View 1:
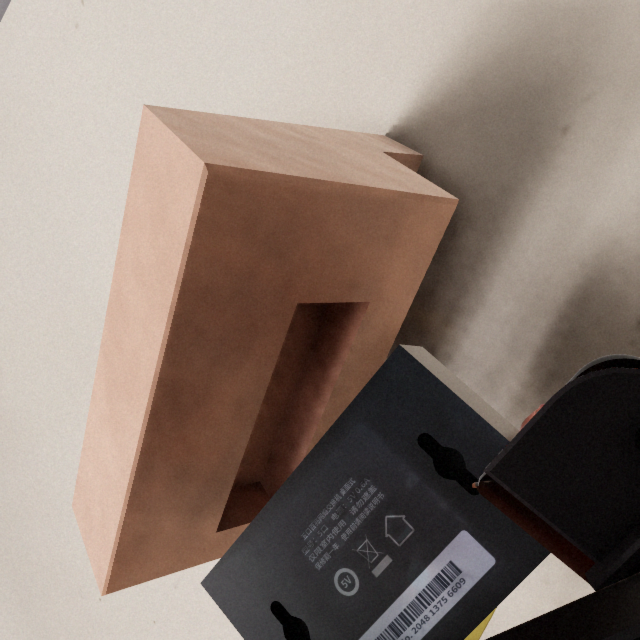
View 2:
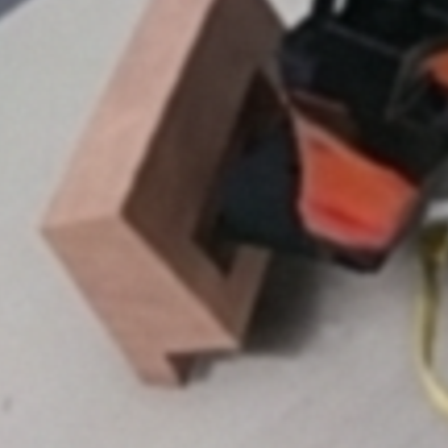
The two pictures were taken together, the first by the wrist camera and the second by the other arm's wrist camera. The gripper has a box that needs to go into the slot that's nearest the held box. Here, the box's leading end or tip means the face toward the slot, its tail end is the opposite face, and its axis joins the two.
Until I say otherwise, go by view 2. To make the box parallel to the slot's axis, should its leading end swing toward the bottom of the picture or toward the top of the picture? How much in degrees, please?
19° down

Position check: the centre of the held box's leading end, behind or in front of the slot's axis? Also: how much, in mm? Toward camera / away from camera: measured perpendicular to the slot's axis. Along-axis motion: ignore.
0.3 mm in front

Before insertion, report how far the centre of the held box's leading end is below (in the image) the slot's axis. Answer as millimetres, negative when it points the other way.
-2.2

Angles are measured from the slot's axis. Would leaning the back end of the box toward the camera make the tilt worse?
No

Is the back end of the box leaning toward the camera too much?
No

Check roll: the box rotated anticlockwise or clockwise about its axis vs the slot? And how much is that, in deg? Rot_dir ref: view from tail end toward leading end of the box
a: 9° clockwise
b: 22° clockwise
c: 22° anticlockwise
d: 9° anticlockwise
b

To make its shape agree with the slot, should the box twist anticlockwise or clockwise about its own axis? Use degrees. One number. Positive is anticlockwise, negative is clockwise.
22
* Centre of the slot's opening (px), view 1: (287, 425)
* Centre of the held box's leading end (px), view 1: (312, 463)
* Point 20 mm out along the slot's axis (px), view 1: (324, 476)
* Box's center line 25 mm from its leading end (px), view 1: (381, 535)
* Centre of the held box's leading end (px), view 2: (279, 153)
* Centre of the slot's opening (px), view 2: (243, 167)
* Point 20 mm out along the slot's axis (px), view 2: (291, 157)
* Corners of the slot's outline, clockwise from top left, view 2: (257, 63), (288, 107), (227, 280), (190, 237)
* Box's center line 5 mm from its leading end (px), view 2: (293, 156)
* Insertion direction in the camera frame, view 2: [-0.83, 0.02, 0.56]
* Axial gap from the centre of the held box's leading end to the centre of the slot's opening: 15.9 mm
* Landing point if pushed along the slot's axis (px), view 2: (241, 161)
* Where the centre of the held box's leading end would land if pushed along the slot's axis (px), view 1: (283, 423)

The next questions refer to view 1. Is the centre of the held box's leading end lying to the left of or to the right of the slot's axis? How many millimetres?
0.5 mm left

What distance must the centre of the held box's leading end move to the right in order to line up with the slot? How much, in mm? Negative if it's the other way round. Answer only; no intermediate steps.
0.5
